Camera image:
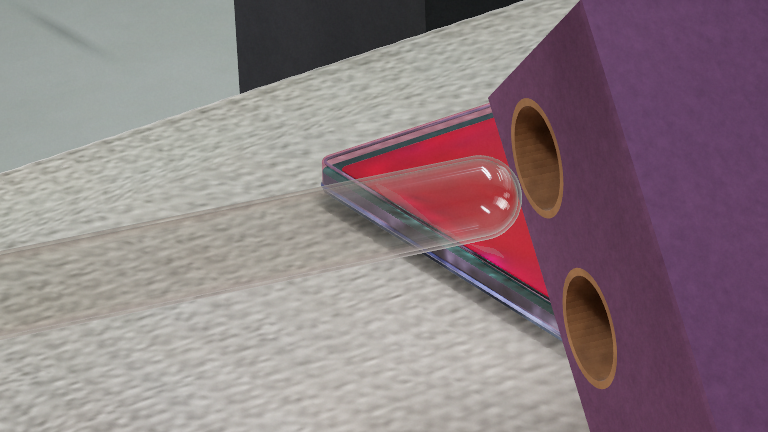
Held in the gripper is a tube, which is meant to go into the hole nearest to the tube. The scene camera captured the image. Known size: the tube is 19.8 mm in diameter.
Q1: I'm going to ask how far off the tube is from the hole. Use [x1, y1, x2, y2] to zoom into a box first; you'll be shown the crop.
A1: [240, 0, 650, 410]
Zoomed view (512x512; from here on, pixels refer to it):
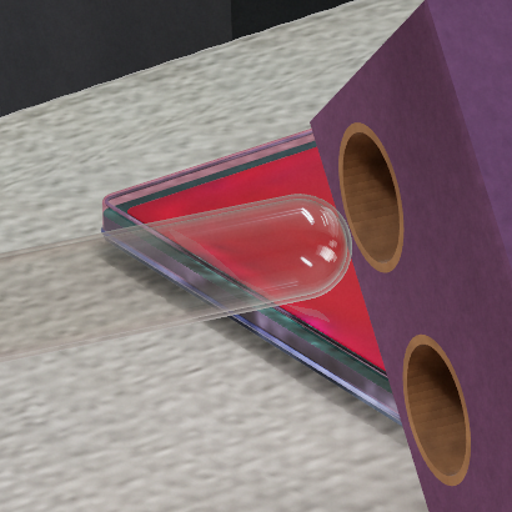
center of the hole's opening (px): [370, 197]
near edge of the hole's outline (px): [395, 192]
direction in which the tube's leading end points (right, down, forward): [0.96, -0.20, 0.21]
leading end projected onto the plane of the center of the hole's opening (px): [380, 229]
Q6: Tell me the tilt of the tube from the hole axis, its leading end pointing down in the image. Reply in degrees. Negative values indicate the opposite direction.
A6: 0.8
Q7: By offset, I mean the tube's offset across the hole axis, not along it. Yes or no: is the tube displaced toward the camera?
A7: Yes
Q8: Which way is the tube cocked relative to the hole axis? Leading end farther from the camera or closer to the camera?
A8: closer
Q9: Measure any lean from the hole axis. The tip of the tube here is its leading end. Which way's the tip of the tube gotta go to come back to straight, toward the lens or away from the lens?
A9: Away
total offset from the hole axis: 0.65 cm
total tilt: 7.0 deg
